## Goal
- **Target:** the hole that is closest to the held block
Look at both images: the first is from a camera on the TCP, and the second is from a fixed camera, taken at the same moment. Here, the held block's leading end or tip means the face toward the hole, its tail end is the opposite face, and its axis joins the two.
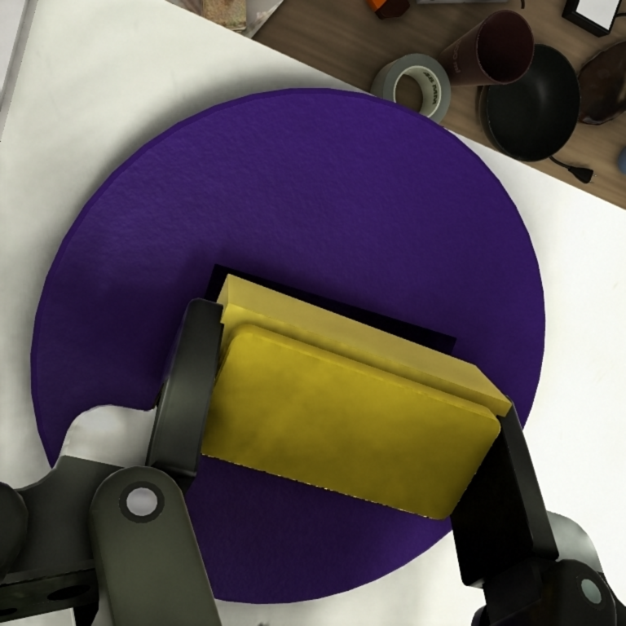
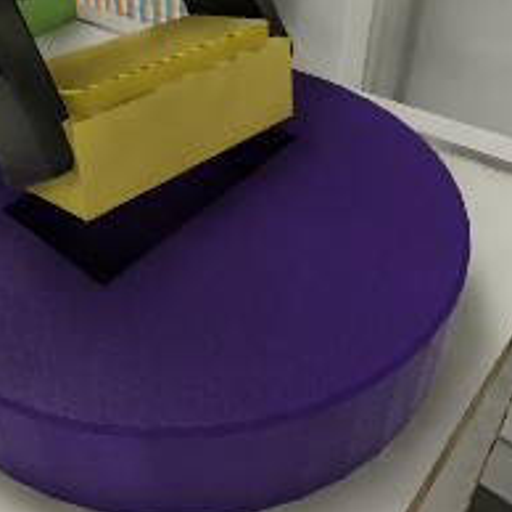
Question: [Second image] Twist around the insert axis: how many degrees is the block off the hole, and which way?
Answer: 2.6°, clockwise

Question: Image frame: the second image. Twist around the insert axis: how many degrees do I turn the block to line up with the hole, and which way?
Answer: 2.6°, counterclockwise

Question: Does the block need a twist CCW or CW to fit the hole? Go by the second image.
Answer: It needs a 2.6° twist CCW.

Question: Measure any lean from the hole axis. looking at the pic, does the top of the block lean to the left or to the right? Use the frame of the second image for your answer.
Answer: left

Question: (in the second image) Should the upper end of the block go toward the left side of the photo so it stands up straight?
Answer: No

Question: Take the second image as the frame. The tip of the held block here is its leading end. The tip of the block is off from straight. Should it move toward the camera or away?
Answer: away

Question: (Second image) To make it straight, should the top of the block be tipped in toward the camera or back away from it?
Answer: It should be tipped 11.1 degrees in toward the camera.
